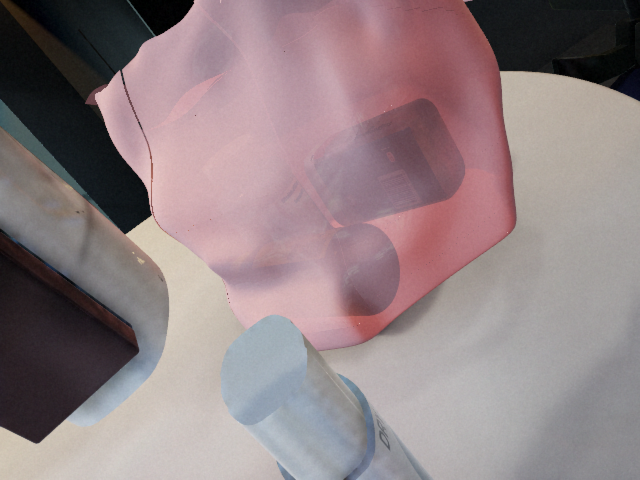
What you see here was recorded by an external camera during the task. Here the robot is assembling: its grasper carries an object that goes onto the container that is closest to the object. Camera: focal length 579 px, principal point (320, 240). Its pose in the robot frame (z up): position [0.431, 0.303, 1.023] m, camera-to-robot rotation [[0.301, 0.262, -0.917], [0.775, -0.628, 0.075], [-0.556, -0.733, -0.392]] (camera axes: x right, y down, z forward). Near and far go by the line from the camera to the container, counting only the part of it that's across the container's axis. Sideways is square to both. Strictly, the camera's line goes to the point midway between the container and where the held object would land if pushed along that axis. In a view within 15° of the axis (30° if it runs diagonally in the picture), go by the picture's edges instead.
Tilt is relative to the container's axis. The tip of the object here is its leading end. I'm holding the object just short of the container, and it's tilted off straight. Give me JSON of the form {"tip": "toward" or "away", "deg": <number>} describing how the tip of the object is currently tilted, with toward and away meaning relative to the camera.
{"tip": "away", "deg": 11.5}
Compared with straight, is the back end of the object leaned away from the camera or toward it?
Toward the camera
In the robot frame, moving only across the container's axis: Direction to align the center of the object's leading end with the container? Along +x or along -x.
-x
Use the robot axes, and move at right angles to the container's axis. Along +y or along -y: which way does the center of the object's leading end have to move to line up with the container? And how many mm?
14.9 mm +y
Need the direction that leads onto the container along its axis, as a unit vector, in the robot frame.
[0.00, 0.00, -1.00]
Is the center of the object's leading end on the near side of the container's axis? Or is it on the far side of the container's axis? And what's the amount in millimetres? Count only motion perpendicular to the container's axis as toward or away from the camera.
10.2 mm to the near side
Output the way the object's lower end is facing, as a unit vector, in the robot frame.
[-0.22, 0.05, -0.98]
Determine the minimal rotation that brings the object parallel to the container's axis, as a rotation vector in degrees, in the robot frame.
[-3, -12, 0]
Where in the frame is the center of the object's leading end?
(109, 326)
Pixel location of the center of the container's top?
(260, 363)
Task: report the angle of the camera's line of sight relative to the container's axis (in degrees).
61.5
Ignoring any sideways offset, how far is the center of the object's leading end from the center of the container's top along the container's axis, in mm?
35.6 mm
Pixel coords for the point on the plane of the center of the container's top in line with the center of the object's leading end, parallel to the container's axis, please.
(221, 434)
